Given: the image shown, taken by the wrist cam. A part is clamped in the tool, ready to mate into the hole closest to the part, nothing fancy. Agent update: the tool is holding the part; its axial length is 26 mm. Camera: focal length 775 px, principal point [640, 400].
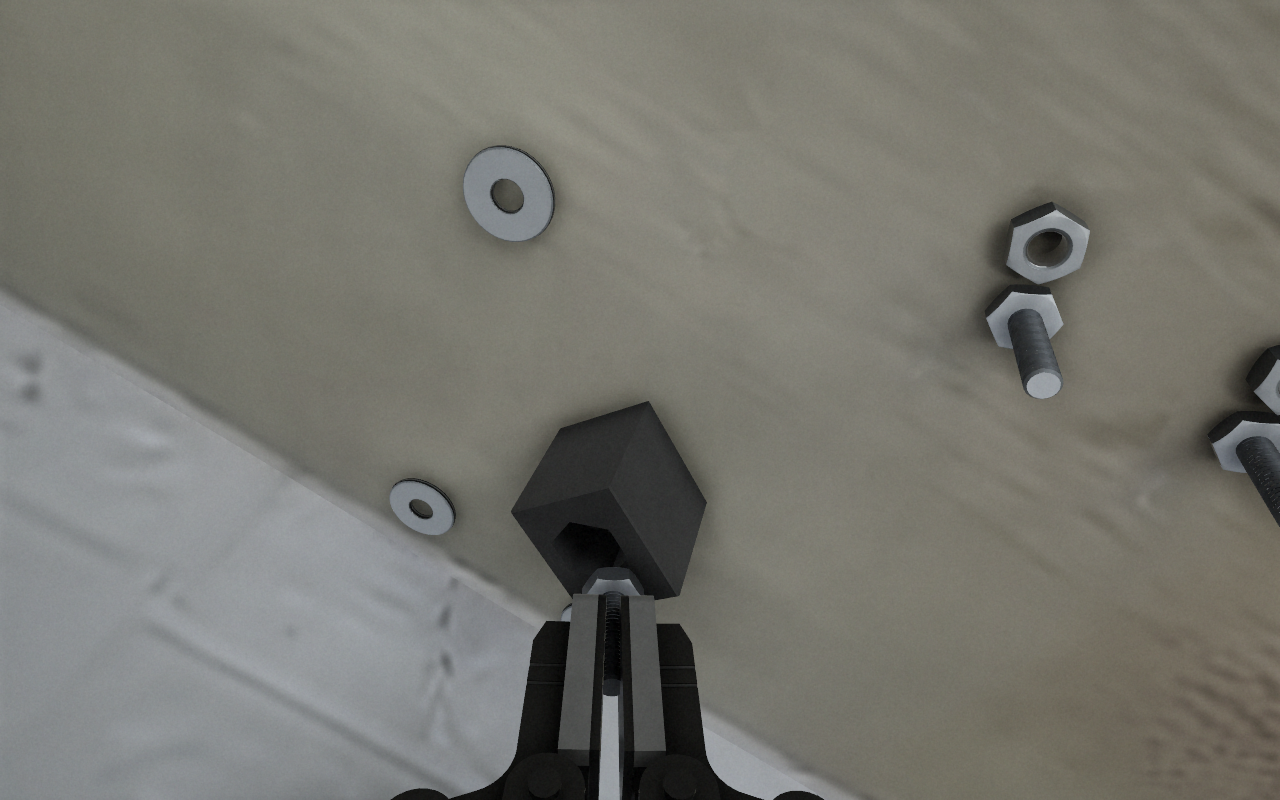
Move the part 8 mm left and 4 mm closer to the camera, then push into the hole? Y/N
No. Tilt the part's back end 14° left and 8° farther from the camera, pivoting on its leading end. Then make that move, and slide it straight in.

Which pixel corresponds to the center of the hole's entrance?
[589, 550]

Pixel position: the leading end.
[613, 586]

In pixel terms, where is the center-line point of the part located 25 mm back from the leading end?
[611, 681]

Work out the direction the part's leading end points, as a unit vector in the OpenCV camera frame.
[-0.02, -0.51, 0.86]

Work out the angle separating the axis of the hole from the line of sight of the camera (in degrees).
48°

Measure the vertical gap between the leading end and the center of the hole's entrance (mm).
3 mm

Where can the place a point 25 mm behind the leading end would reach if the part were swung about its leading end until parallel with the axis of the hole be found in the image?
[575, 682]

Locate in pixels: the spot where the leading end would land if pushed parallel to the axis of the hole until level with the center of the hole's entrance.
[617, 576]
